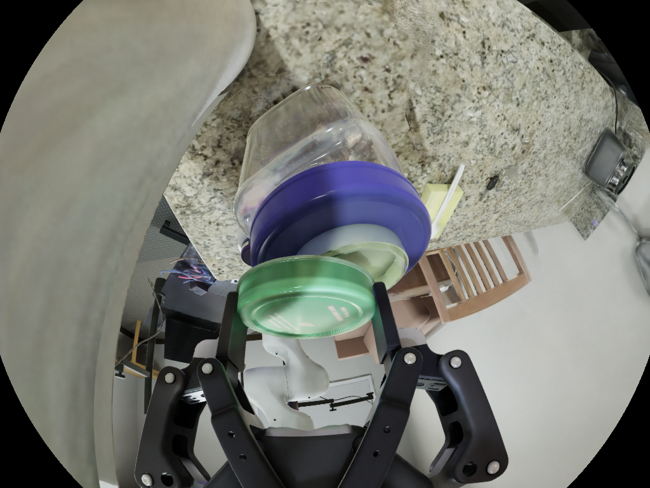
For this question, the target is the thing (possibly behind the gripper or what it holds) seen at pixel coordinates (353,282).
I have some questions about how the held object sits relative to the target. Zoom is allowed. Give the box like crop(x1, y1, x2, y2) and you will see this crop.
crop(110, 30, 510, 430)
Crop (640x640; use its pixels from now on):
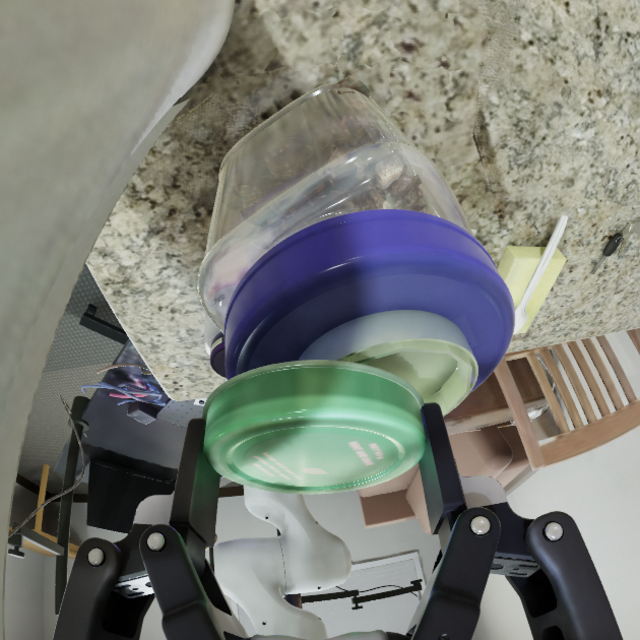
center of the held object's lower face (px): (314, 423)
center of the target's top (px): (390, 403)
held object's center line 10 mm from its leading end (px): (315, 451)
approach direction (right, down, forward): [-0.17, -0.76, 0.62]
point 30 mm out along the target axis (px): (411, 482)
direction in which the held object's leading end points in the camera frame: [-0.07, -0.78, 0.62]
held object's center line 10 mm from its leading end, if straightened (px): (318, 451)
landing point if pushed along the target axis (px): (311, 408)
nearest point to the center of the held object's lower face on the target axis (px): (394, 417)
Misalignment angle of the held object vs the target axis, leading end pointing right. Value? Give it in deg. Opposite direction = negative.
6
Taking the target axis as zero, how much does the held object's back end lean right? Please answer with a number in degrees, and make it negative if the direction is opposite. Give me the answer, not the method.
-6
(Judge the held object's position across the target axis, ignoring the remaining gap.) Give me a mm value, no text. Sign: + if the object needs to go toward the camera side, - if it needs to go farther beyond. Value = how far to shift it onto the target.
-8.2
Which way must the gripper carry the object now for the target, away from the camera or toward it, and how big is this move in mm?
Away from the camera, 8.2 mm.
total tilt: 6 degrees
